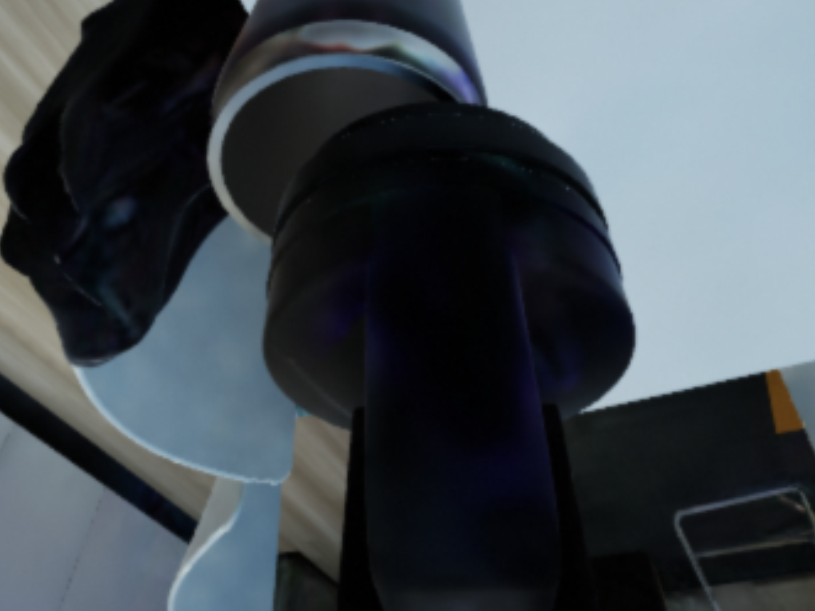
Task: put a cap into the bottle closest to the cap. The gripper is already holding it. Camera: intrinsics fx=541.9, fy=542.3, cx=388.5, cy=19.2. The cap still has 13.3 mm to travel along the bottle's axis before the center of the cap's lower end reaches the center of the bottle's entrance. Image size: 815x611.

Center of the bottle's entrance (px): (346, 172)

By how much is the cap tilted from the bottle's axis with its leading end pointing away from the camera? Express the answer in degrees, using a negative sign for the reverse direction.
-4

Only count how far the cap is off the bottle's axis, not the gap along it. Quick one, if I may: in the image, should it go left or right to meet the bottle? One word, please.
left

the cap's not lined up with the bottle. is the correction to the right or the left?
to the left

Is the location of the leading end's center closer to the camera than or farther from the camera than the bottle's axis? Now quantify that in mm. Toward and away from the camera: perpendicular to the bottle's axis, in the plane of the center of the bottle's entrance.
Closer, 2 mm

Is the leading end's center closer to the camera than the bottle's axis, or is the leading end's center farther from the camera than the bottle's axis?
Closer
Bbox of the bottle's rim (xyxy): [221, 66, 471, 258]
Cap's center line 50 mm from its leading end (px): (453, 436)
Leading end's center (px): (434, 205)
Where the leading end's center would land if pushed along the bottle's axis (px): (431, 168)
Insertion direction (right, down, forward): [0.00, -0.46, 0.89]
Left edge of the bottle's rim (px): (221, 172)
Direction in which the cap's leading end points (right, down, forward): [0.00, -0.53, 0.85]
